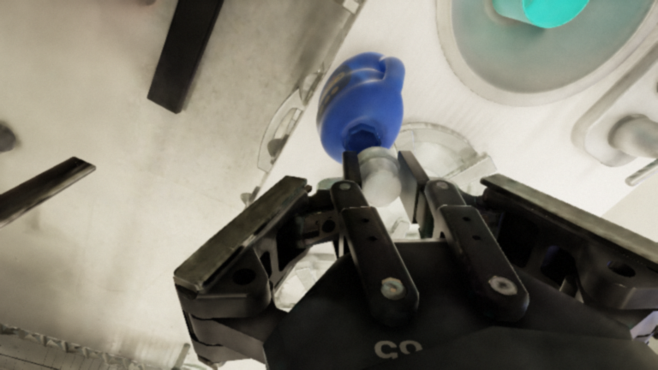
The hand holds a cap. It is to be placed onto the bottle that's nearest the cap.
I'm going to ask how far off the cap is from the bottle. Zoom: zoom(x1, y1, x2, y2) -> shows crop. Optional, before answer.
zoom(330, 110, 430, 210)
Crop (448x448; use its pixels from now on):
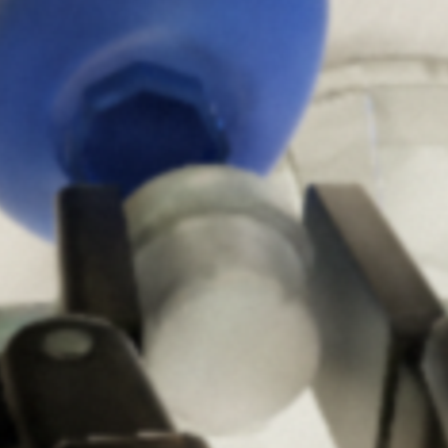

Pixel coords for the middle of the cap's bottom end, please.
[201, 255]

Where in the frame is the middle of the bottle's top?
[147, 157]

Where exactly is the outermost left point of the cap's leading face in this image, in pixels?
[101, 277]

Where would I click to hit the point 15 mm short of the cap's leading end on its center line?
[221, 318]

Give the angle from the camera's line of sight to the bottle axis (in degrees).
22

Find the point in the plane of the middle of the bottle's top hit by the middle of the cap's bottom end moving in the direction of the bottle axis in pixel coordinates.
[198, 239]

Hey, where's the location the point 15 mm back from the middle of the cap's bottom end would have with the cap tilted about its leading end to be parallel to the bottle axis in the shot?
[214, 313]

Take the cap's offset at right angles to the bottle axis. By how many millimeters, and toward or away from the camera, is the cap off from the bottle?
12.0 mm away from the camera.

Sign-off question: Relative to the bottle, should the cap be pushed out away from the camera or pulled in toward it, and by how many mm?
In toward the camera, 12.0 mm

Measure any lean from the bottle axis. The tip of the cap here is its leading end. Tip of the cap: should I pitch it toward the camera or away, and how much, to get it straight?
Away, 3°

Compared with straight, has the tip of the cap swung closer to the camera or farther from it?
closer
